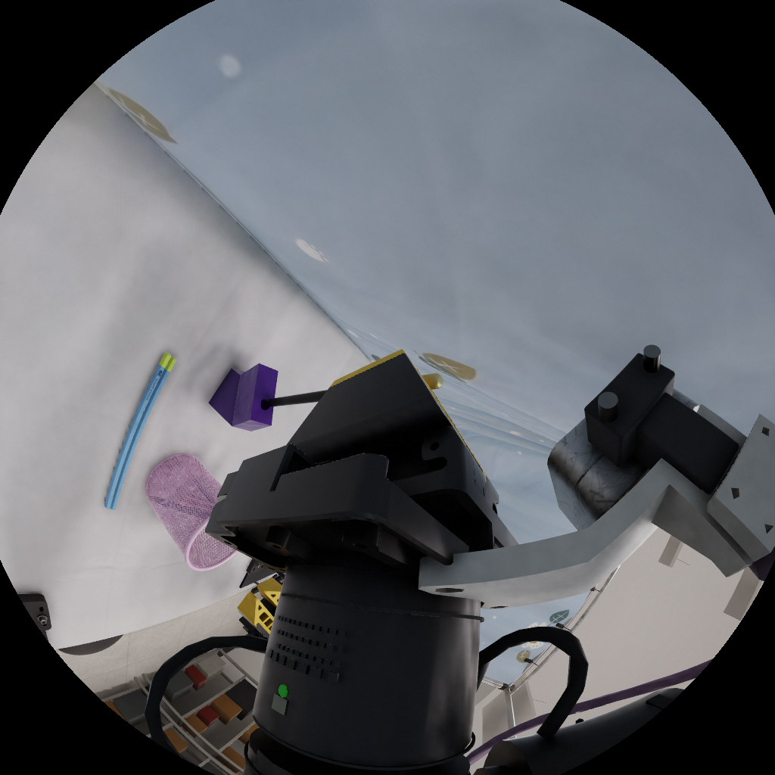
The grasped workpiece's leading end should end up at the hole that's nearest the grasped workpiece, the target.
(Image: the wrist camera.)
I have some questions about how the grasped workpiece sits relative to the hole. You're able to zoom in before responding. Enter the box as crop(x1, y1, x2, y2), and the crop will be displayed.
crop(210, 350, 310, 450)
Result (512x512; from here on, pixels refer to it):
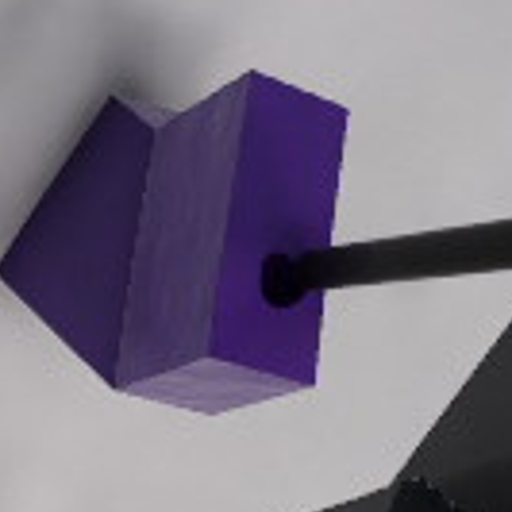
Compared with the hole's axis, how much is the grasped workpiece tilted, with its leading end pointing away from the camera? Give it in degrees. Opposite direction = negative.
10
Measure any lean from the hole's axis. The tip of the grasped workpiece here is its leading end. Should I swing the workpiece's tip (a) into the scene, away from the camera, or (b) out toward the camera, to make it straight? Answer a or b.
b
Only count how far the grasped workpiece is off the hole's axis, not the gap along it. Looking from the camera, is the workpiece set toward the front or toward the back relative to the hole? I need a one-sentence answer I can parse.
It is set toward the back.
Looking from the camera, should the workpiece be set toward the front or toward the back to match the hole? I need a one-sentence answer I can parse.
It should be set toward the front.
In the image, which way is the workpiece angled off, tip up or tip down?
Tip up
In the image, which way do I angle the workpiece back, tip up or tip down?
Tip down
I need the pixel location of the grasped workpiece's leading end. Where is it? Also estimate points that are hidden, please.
(312, 271)
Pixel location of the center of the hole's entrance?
(282, 280)
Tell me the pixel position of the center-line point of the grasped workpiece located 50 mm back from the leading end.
(456, 252)
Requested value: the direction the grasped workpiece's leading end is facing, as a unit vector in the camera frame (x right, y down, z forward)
[-0.74, 0.10, 0.67]
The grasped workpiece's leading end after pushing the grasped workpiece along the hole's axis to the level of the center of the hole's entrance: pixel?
(302, 275)
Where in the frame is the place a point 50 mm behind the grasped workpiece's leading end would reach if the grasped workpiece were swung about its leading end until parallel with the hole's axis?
(487, 202)
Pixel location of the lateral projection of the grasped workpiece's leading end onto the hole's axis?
(293, 276)
